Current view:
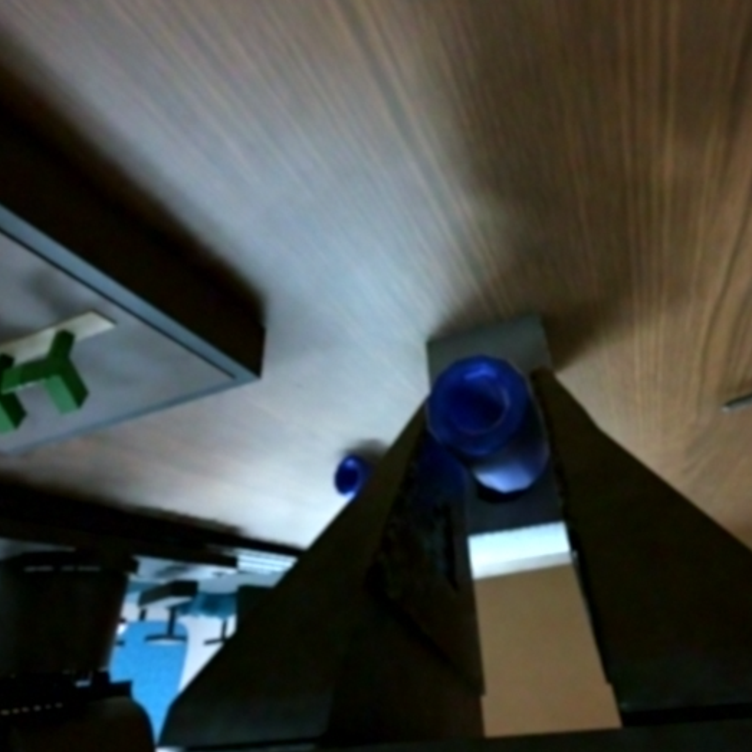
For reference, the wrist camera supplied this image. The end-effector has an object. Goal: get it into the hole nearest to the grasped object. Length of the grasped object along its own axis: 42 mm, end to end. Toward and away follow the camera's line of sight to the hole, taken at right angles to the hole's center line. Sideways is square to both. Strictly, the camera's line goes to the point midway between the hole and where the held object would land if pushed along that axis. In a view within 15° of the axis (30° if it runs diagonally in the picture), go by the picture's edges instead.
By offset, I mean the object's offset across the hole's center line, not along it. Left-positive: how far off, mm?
-4.4 mm
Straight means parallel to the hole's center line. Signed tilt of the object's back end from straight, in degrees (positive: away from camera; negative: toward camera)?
-5°
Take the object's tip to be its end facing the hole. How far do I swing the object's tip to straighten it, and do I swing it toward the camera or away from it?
5°, toward the camera
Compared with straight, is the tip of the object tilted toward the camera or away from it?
The tip is tilted 5° away from the camera.
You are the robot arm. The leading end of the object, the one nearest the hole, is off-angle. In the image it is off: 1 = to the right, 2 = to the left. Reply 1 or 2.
1
